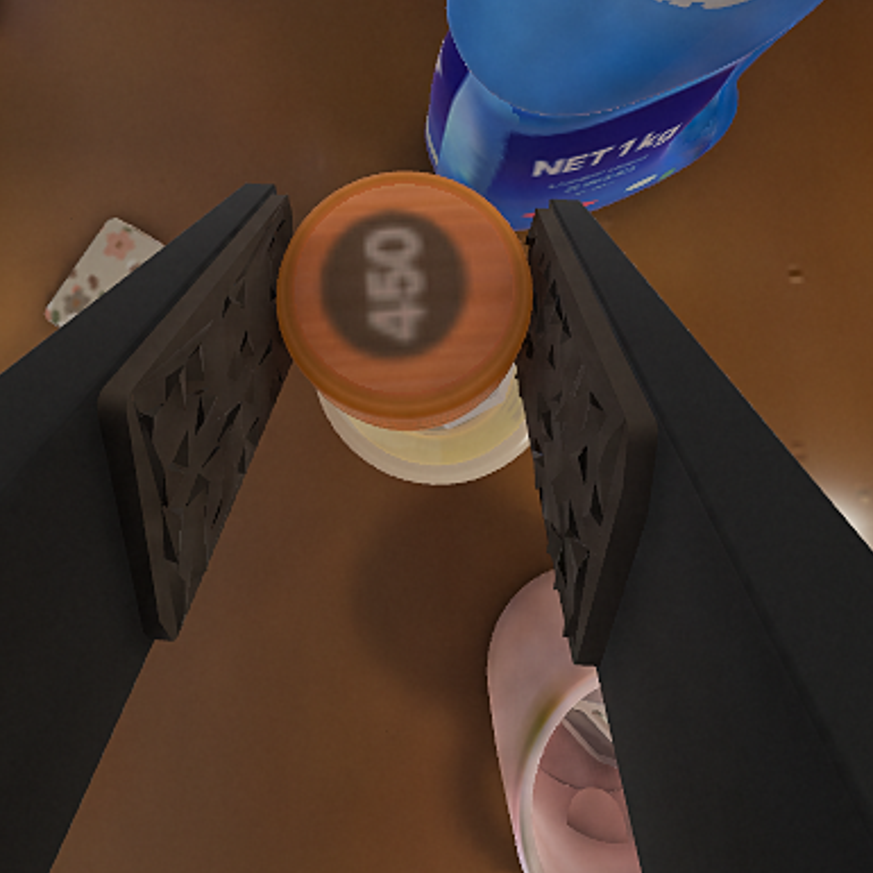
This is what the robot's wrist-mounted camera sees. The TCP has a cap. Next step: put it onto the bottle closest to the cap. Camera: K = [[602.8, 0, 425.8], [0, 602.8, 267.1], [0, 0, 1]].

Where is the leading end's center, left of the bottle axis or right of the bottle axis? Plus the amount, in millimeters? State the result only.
Left, 5.5 mm

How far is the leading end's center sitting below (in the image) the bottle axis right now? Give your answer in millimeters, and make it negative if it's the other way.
-3.9

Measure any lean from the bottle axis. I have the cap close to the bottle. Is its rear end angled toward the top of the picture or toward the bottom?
Top

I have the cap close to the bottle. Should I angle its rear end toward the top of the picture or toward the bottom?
Bottom

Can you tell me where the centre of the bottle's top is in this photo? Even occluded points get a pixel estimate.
(443, 348)

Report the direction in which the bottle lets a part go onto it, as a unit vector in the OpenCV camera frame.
[0.00, 0.16, 0.99]

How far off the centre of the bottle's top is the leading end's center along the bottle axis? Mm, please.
Hard to tell when looking along the axis: about 6 to 18 mm. A side view would help.

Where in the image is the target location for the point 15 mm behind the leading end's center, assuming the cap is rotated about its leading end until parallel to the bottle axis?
(404, 310)

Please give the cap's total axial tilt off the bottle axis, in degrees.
9 degrees

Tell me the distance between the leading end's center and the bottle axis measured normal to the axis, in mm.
6.7 mm
